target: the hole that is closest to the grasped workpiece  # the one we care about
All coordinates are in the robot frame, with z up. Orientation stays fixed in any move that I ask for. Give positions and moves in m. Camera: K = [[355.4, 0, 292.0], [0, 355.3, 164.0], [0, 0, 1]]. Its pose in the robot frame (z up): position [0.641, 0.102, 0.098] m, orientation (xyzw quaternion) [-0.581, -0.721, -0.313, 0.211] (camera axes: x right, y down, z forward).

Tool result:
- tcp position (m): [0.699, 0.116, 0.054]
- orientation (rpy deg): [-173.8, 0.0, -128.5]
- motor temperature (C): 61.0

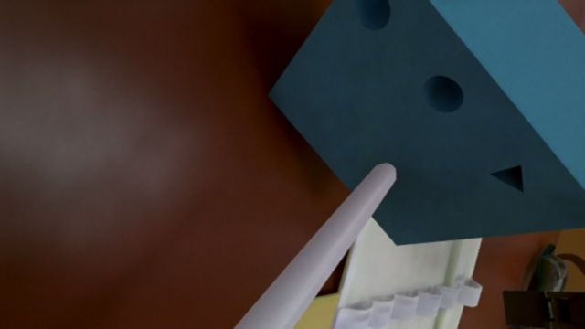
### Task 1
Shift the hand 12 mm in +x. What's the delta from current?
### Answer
[0.012, 0.000, 0.000]
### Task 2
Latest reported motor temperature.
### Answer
61.0 C
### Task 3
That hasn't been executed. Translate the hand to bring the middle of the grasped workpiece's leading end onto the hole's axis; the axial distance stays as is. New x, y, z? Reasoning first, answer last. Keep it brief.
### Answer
Now at [0.699, 0.116, 0.054]
Move by [-0.002, -0.002, 0.000]
x: 0.699 - 0.002 = 0.697
y: 0.116 - 0.002 = 0.114
z: 0.054 + 0.000 = 0.054
Answer: [0.697, 0.114, 0.054]
